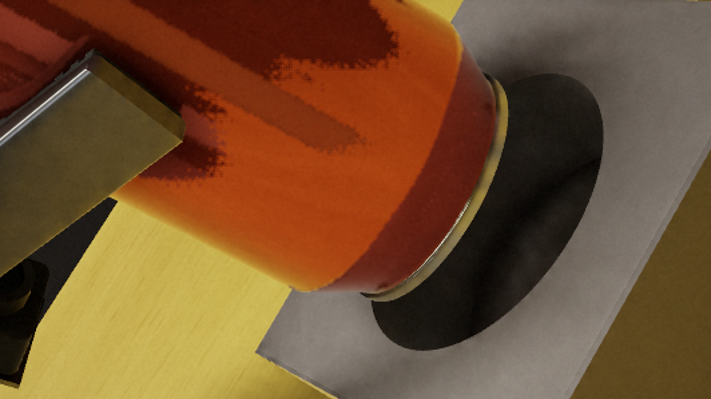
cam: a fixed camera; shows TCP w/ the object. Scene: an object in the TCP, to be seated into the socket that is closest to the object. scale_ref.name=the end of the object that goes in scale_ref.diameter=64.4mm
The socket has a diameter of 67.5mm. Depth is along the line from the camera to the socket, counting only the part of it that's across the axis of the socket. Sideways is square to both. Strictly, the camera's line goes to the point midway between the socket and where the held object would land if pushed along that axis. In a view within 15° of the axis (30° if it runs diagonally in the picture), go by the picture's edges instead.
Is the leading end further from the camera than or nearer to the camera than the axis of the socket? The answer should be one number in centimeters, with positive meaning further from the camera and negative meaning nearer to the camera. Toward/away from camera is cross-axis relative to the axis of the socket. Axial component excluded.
0.47

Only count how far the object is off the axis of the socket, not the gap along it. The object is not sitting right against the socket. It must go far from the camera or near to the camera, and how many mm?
Near to the camera, by 4.7 mm.
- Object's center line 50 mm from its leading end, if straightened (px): [250, 59]
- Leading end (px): [430, 188]
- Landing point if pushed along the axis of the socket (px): [463, 212]

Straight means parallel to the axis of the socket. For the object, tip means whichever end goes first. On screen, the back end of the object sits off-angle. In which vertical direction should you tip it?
Up

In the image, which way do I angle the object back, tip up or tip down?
Tip down
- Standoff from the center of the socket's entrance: 1.00 cm
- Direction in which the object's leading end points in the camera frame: [0.82, 0.44, 0.37]

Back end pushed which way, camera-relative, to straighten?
Toward the camera.

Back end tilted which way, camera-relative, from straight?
Away from the camera.
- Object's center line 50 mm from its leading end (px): [228, 76]
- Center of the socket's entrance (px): [480, 208]
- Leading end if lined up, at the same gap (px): [446, 184]
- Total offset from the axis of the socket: 0.54 cm
